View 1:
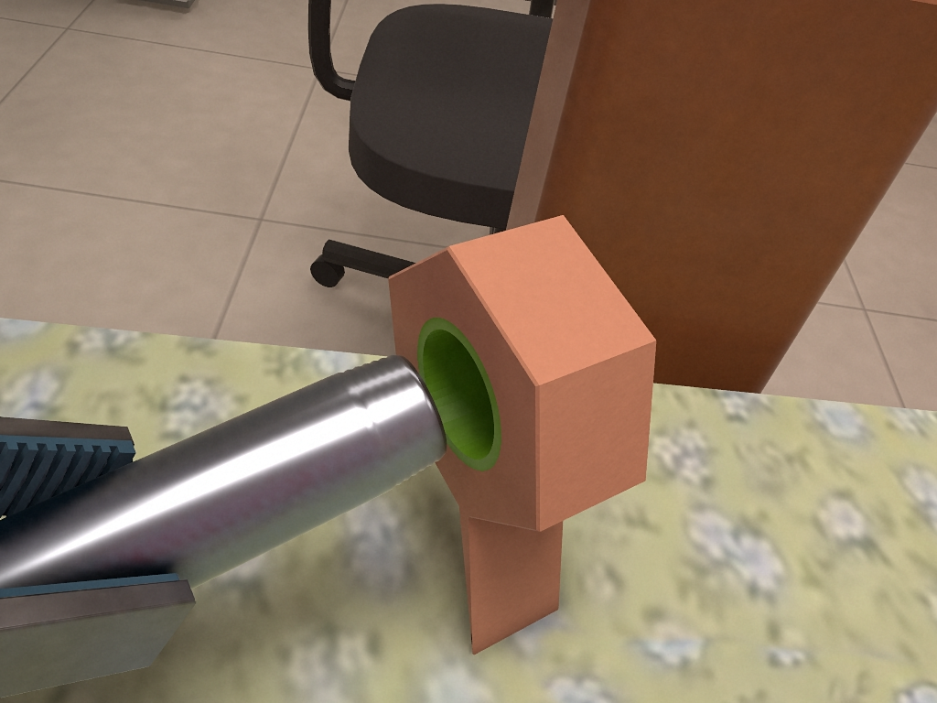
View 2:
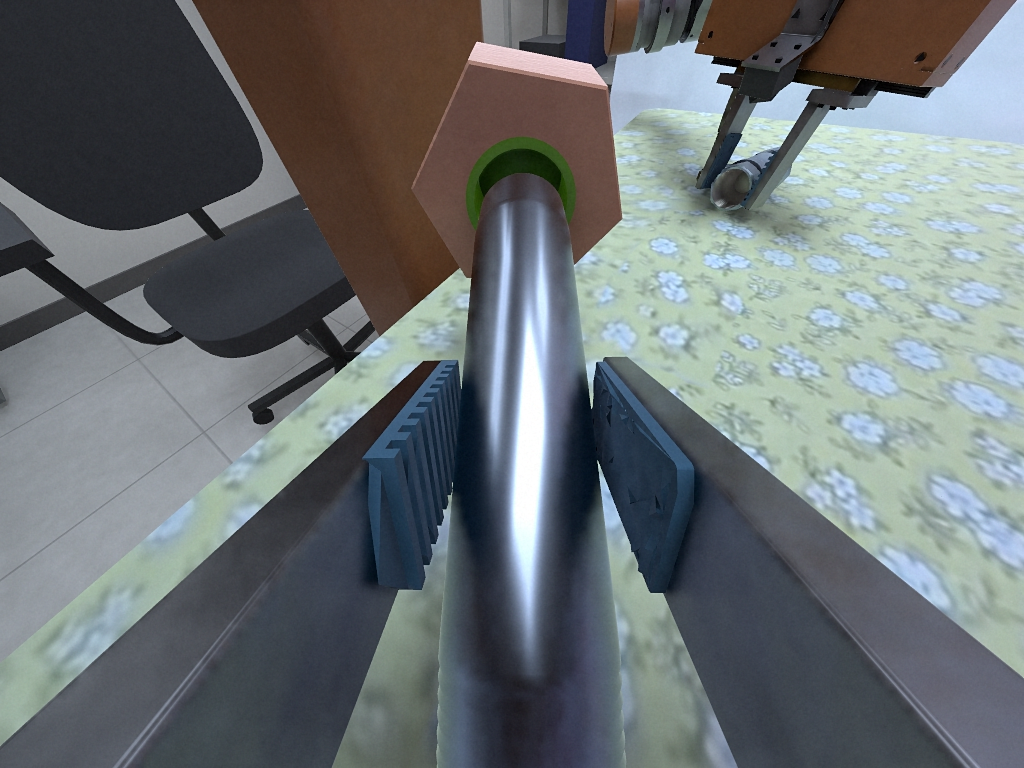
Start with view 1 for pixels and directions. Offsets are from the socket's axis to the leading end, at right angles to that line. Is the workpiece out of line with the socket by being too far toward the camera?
Yes
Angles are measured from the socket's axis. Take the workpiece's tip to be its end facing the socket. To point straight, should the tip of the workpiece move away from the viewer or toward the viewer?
away
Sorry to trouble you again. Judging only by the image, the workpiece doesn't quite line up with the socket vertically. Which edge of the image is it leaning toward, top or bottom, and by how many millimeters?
Top, 0.8 mm
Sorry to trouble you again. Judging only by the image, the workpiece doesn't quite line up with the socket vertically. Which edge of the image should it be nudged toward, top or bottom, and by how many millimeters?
Bottom, 0.8 mm
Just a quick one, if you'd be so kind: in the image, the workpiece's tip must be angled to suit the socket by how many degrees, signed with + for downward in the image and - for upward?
+5°
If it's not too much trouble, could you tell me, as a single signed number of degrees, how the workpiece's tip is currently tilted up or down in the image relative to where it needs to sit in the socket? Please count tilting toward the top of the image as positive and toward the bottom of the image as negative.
+5°
